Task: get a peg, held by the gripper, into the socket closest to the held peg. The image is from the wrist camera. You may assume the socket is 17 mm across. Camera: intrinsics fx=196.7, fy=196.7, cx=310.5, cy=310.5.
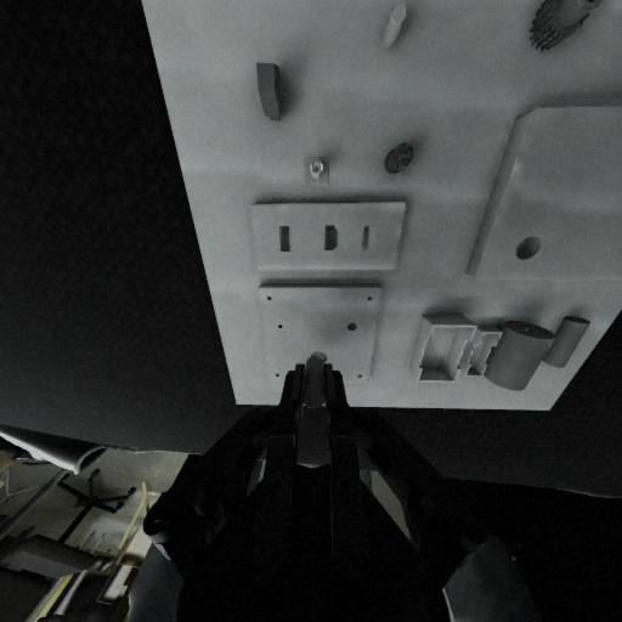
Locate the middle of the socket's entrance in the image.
(318, 358)
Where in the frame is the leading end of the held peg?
(314, 364)
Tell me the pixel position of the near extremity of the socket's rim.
(318, 351)
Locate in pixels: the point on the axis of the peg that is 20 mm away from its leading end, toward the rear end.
(314, 375)
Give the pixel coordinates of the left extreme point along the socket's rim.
(310, 358)
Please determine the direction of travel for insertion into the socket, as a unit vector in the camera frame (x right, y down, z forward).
[0.03, -0.42, 0.91]
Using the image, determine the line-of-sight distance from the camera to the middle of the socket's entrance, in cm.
21.1 cm
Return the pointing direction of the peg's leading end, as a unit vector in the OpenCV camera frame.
[0.03, -0.22, 0.98]
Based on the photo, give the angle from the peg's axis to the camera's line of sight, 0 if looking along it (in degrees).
28
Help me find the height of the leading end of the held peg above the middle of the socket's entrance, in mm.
20.8
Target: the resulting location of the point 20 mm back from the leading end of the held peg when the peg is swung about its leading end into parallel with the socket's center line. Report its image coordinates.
(314, 380)
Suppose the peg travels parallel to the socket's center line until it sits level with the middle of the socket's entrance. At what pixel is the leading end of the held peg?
(314, 350)
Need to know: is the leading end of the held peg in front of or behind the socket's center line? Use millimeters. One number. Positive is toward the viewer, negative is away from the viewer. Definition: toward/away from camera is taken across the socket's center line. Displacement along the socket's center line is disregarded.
9.6
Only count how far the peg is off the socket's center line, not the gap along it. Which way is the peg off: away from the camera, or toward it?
toward
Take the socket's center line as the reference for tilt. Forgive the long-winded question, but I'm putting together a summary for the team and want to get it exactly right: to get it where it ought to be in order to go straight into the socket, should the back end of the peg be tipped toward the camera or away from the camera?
Away
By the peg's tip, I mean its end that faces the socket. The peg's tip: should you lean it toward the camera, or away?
toward
